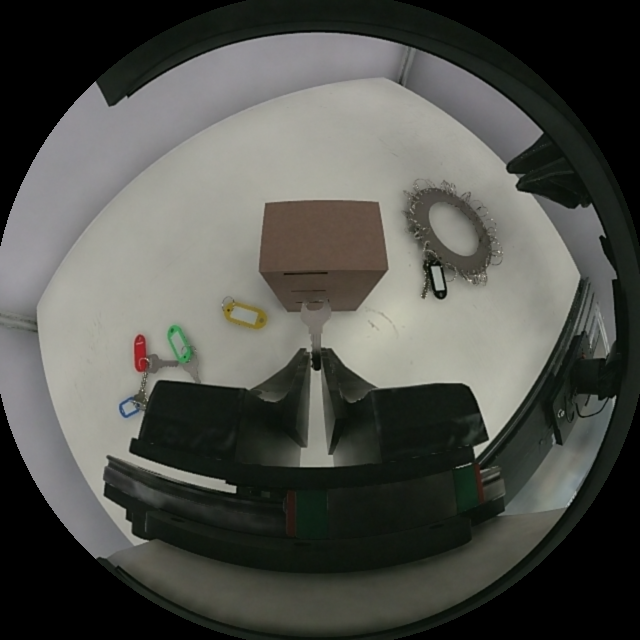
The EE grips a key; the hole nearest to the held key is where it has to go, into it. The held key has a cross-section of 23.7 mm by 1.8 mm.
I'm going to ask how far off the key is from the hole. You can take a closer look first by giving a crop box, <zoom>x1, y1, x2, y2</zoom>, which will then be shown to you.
<zoom>250, 250, 370, 370</zoom>
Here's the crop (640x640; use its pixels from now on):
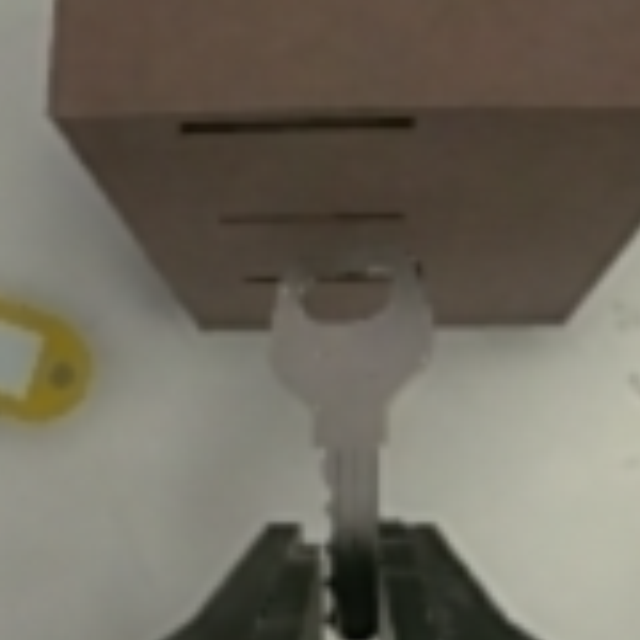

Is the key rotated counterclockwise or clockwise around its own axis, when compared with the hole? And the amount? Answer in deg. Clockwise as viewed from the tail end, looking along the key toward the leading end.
Counterclockwise, 27°

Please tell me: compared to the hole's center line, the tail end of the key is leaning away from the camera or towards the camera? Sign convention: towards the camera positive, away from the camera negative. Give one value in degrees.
-1

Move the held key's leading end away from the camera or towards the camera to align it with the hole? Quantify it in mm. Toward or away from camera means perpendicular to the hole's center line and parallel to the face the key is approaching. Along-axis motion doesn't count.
Unclear from this view: probably between 3.0 mm towards and 8.0 mm away. A closer look or another angle would help.

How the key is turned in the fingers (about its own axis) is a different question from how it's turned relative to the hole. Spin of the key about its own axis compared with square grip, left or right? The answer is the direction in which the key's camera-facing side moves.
Left

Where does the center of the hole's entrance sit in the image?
(310, 218)

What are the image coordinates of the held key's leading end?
(348, 252)

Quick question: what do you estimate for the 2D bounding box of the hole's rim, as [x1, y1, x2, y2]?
[214, 212, 405, 223]

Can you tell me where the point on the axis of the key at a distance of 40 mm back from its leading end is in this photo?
(351, 558)

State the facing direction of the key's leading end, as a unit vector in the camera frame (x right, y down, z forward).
[-0.01, -0.99, 0.15]
